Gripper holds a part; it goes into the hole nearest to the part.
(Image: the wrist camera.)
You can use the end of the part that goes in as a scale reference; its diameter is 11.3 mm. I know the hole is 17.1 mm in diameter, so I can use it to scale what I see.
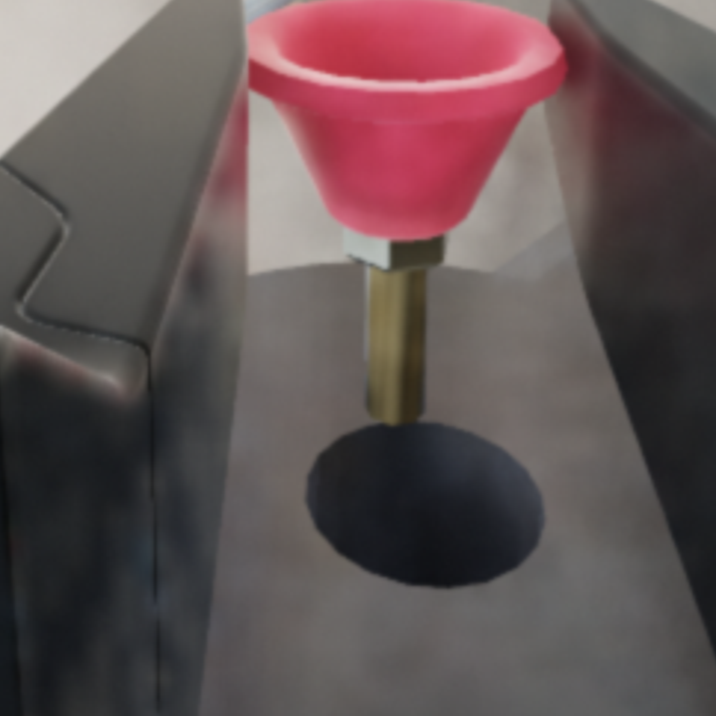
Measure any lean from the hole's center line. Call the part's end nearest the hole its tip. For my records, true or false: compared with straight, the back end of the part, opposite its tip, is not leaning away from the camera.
False
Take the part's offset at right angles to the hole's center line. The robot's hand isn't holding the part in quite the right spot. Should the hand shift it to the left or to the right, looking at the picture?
It should shift it to the right.
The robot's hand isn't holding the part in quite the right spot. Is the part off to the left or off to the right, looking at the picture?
It's off to the left.
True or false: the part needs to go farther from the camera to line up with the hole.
False
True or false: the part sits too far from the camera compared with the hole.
True
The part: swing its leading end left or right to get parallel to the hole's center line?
left
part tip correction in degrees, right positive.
-3
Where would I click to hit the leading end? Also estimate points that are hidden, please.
(395,409)
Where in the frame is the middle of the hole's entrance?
(424,498)
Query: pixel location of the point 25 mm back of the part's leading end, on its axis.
(398,83)
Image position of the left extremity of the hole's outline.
(305,483)
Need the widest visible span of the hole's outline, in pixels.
241 px
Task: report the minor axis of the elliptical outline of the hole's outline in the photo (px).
163 px
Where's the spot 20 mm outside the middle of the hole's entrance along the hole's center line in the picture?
(441,256)
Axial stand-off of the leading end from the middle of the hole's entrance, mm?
4.9 mm
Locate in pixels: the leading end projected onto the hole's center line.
(428,441)
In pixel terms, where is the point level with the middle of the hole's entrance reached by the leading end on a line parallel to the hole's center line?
(391,464)
